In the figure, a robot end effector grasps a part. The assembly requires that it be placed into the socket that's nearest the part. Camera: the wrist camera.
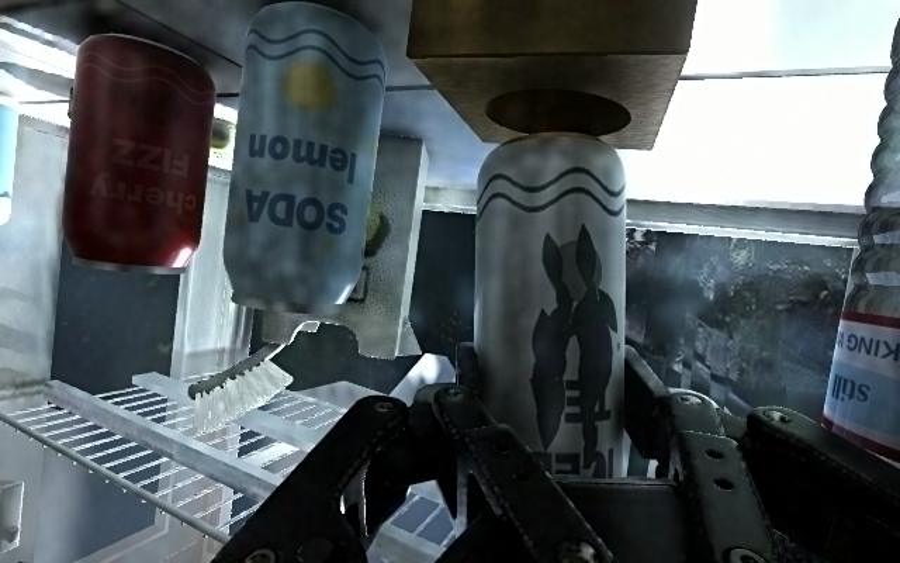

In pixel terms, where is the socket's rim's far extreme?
(552, 137)
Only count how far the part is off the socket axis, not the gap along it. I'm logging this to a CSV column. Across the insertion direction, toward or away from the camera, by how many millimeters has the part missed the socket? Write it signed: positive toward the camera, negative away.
4.3
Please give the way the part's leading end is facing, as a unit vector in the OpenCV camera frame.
[0.02, -1.00, 0.03]
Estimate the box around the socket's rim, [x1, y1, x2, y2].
[484, 88, 630, 138]
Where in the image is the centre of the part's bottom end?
(549, 150)
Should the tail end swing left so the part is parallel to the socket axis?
yes
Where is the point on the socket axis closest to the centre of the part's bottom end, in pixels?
(549, 153)
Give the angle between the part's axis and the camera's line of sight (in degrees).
72
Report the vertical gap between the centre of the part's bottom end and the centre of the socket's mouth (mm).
13.2
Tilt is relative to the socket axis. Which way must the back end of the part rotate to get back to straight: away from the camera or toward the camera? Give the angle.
Away from the camera, 3°
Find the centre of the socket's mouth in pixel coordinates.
(555, 117)
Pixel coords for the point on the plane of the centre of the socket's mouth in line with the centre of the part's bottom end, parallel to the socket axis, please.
(554, 113)
